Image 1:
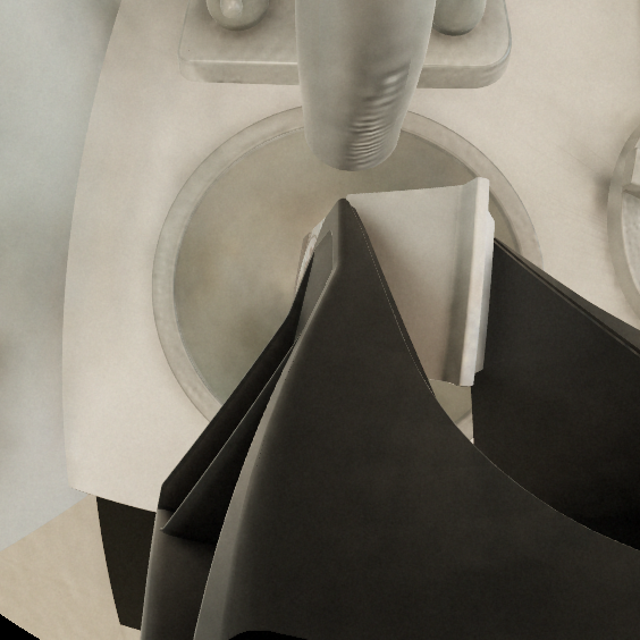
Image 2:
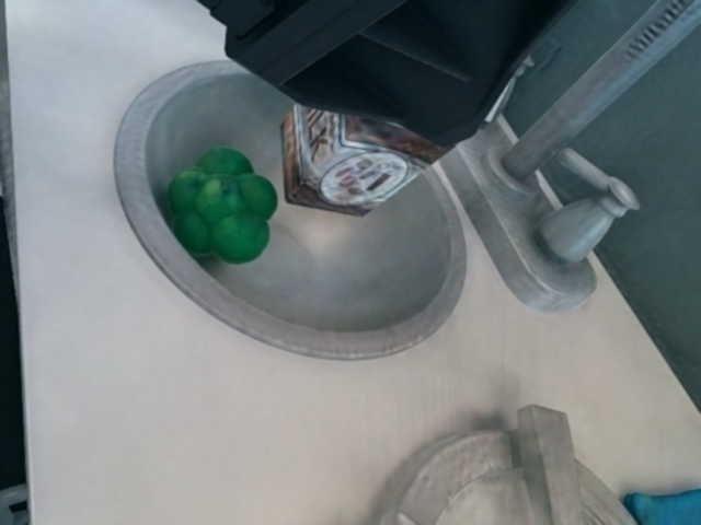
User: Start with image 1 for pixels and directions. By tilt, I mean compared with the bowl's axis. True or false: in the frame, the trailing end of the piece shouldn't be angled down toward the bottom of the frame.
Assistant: False
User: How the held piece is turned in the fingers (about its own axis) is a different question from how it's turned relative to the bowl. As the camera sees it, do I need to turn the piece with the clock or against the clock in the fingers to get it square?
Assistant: with
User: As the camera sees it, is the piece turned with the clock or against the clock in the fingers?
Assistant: against
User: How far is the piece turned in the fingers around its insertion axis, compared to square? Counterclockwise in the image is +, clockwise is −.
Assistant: 3.4°
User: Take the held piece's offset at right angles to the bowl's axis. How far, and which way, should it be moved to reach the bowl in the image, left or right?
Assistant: 1.7 mm right
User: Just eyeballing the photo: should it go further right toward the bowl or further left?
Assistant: It should go further right.
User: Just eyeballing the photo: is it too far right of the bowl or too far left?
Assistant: It's too far left.
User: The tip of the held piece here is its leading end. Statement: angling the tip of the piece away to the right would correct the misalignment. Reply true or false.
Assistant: true
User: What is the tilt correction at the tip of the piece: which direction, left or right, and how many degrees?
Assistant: Right, 12.0°
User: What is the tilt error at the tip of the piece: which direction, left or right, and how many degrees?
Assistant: Left, 12.0°
